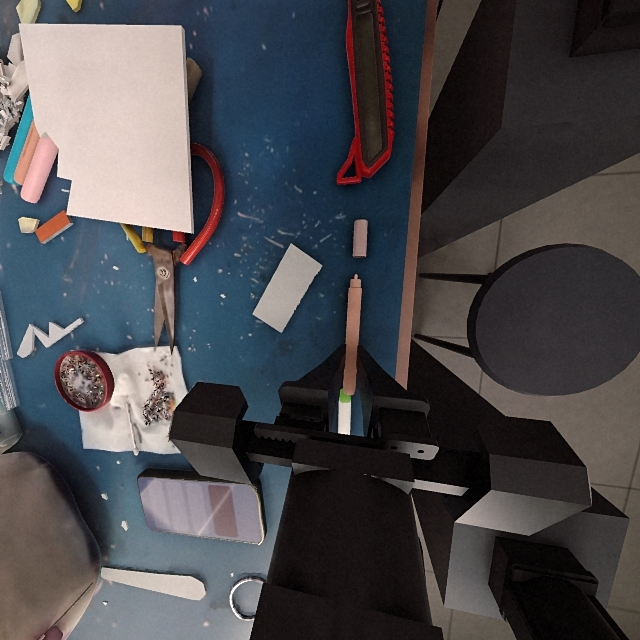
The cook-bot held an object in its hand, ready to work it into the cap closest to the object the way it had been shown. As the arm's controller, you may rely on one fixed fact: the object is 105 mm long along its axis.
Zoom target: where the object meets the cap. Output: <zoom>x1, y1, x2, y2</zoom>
<zoom>310, 240, 410, 340</zoom>
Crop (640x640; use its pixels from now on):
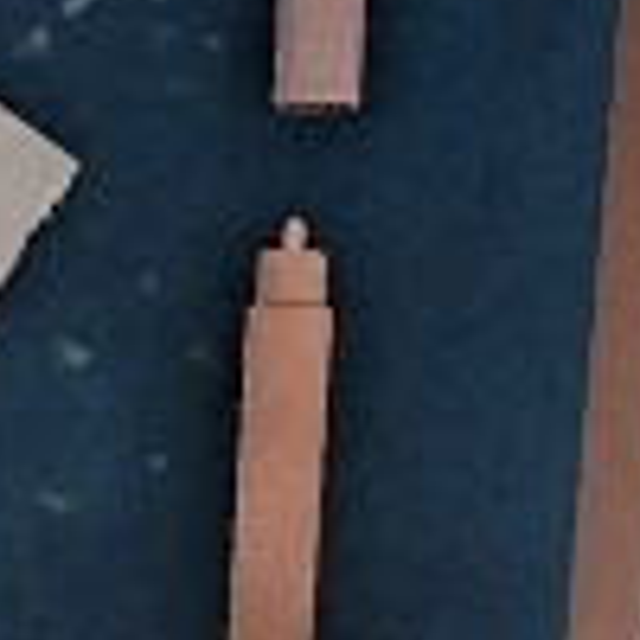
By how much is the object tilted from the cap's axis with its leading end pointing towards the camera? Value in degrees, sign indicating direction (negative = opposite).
-7
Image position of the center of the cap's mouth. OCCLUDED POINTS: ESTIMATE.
(316, 108)
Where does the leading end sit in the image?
(295, 219)
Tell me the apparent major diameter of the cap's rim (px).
73 px
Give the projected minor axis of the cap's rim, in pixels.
11 px
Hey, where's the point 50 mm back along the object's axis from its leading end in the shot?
(272, 588)
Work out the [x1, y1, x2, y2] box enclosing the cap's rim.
[279, 102, 352, 113]
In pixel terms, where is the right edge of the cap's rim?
(353, 107)
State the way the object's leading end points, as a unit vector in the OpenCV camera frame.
[0.05, -1.00, -0.04]
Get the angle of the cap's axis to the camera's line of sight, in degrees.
82°
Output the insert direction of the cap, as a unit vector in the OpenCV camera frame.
[0.02, -0.99, -0.15]
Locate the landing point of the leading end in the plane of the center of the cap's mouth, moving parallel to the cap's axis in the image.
(299, 106)
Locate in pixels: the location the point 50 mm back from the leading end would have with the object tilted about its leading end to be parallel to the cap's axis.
(280, 583)
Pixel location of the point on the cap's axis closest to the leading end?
(311, 220)
